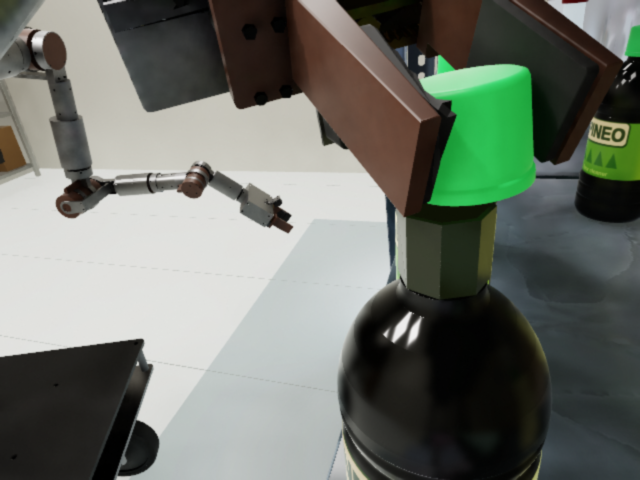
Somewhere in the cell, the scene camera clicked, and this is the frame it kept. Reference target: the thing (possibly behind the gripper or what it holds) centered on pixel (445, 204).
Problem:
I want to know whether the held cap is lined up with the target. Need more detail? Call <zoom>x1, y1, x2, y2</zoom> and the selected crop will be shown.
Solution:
<zoom>380, 50, 600, 270</zoom>
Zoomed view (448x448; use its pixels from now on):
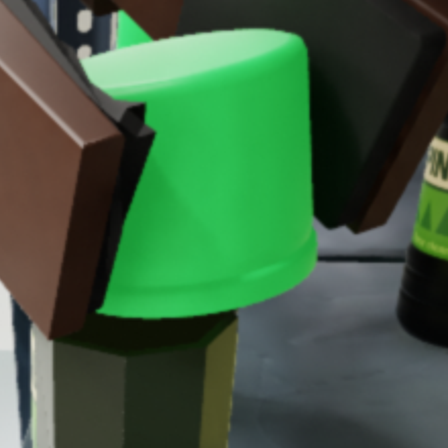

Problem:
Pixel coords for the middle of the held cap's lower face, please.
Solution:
(180, 268)

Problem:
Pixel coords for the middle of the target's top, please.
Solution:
(133, 313)

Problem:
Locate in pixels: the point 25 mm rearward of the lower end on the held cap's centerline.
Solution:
(165, 57)

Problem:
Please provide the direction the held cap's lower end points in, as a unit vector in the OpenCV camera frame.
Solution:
[0.21, 0.88, 0.43]

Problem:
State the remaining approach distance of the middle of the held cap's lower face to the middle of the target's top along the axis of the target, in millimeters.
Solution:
5.9 mm

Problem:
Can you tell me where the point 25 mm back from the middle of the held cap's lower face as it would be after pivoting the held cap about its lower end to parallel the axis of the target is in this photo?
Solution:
(194, 54)

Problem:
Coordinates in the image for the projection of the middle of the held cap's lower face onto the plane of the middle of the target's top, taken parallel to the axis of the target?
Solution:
(177, 312)

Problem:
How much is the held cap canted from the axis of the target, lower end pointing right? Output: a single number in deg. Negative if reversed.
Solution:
7
